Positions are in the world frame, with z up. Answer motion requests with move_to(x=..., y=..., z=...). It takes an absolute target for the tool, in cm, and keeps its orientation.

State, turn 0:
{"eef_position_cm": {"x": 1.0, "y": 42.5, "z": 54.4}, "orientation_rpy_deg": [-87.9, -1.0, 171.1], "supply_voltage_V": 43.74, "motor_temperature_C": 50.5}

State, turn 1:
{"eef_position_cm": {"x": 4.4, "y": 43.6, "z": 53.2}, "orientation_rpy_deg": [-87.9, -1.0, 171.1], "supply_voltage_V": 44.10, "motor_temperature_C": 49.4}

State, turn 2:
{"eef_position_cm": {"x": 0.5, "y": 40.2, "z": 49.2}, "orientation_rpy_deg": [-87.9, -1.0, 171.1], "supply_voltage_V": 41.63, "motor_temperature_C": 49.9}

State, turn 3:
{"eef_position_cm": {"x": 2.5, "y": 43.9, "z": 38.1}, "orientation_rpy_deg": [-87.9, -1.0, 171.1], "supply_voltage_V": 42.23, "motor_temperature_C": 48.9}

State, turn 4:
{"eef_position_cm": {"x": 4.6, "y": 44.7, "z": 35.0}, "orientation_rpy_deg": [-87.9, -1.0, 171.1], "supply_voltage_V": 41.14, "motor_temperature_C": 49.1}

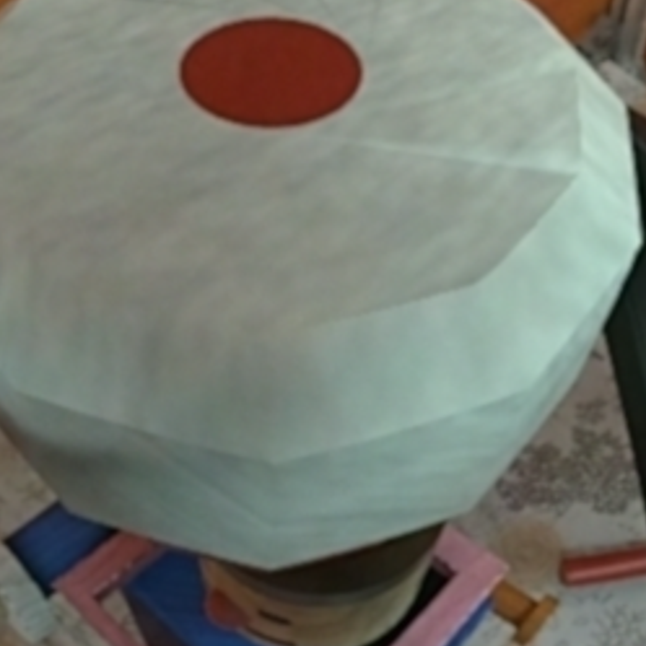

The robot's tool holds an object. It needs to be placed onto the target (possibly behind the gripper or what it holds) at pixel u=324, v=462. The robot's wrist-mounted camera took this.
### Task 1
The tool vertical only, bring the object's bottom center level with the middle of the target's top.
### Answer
move_to(x=4.6, y=44.7, z=32.6)

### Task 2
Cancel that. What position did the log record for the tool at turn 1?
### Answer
{"x": 4.4, "y": 43.6, "z": 53.2}

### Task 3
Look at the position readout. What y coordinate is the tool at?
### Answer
44.7

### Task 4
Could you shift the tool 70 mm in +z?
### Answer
move_to(x=4.6, y=44.7, z=42.0)
